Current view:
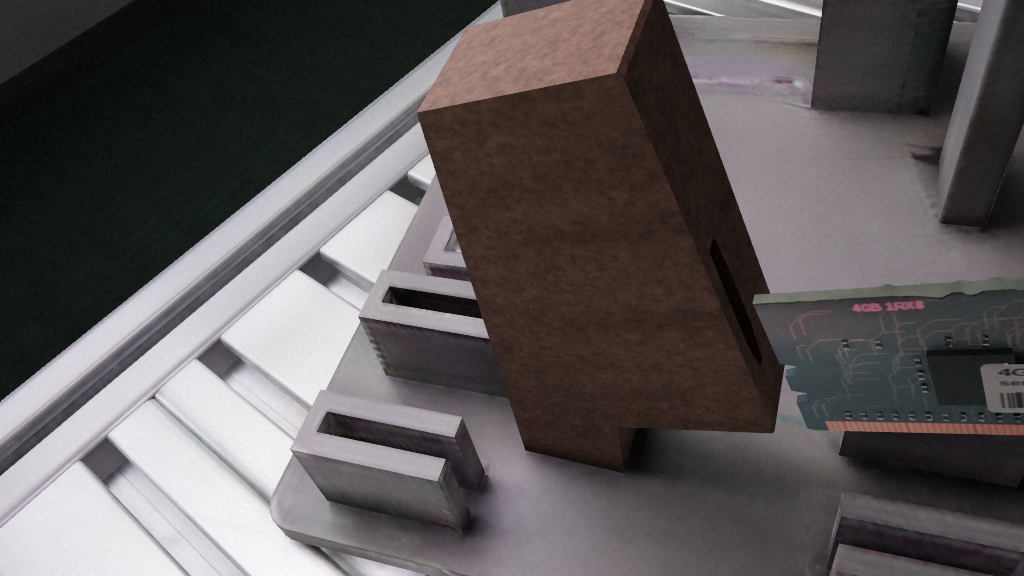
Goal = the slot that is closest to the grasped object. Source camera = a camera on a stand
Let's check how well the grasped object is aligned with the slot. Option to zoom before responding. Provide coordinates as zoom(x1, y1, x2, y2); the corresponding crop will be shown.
zoom(454, 6, 1024, 576)
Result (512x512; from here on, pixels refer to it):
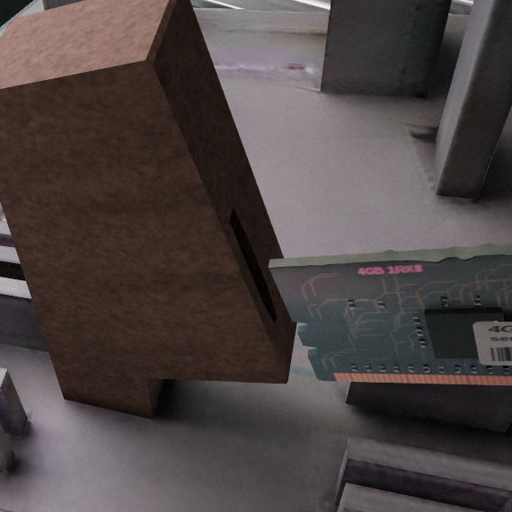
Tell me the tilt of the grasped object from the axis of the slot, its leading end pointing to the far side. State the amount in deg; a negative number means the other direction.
+1
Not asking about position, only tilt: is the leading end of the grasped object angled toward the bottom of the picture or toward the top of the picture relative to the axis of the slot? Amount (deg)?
down, 1 degree
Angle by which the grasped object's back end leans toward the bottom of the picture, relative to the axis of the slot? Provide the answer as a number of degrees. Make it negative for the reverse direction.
-1
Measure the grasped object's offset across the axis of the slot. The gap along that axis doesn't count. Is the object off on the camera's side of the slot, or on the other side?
the camera's side
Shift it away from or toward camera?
Away
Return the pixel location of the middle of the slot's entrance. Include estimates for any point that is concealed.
x=255, y=270
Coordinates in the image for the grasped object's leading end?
x=295, y=324
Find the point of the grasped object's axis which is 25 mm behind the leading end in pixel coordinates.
x=476, y=321
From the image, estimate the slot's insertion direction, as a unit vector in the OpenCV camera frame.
[-0.85, 0.05, 0.53]
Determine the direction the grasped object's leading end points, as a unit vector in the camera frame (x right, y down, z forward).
[-0.84, 0.07, 0.54]
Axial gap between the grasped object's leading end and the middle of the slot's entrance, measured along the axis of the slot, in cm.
1.18 cm
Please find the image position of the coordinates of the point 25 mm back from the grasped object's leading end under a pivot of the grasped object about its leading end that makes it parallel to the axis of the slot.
x=476, y=325
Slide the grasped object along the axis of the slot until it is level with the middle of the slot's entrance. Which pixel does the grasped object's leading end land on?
x=223, y=324
